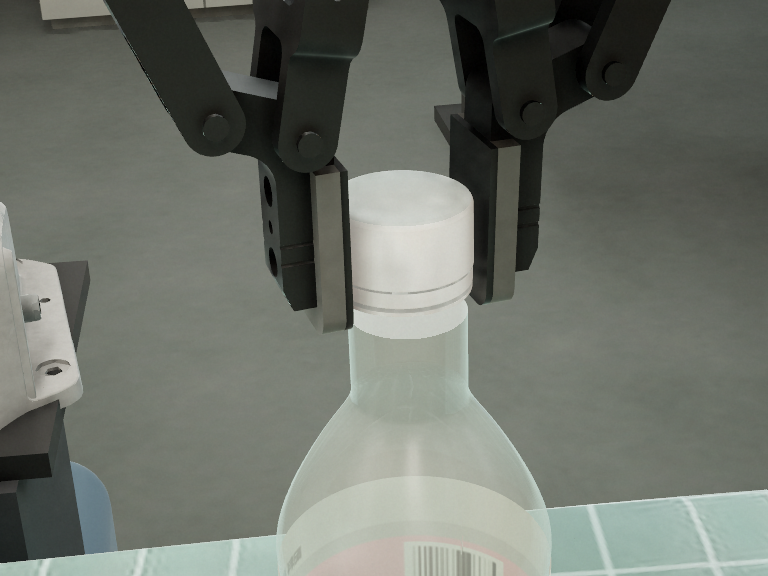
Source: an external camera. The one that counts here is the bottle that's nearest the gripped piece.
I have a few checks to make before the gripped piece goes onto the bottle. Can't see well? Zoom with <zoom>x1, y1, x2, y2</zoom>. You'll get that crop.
<zoom>280, 160, 520, 400</zoom>
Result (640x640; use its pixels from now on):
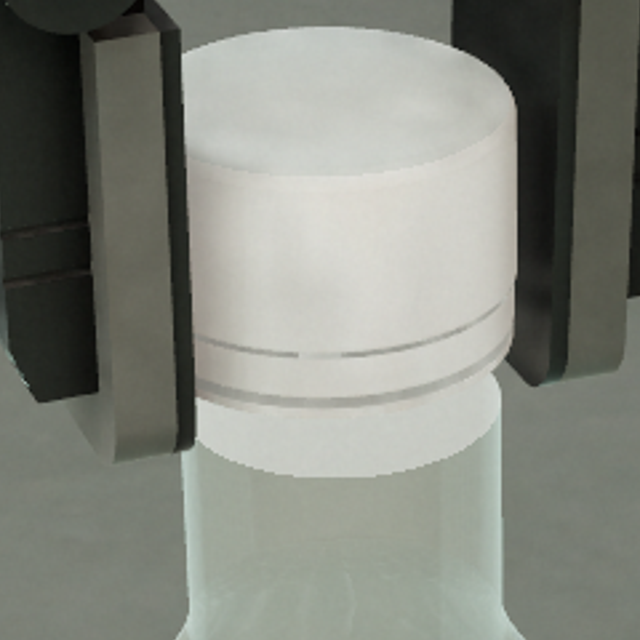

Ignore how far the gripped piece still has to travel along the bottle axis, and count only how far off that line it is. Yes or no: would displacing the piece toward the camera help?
Yes

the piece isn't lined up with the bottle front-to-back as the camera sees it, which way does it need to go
forward, toward the camera

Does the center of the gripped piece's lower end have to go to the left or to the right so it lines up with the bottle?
right

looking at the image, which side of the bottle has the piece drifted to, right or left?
left

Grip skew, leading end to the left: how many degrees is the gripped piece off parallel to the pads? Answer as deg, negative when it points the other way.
0.0

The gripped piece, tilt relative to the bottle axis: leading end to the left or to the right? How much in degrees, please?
0.8° left

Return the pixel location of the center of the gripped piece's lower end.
(324,332)

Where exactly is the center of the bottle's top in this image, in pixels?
(340,399)

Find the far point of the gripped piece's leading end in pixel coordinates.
(322,251)

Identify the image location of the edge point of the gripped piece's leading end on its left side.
(136,334)

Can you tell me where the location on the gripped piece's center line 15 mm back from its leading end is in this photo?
(322,163)

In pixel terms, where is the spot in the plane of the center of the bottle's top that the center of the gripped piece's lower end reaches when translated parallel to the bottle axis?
(325,372)

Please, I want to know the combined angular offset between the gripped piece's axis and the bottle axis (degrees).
0.8
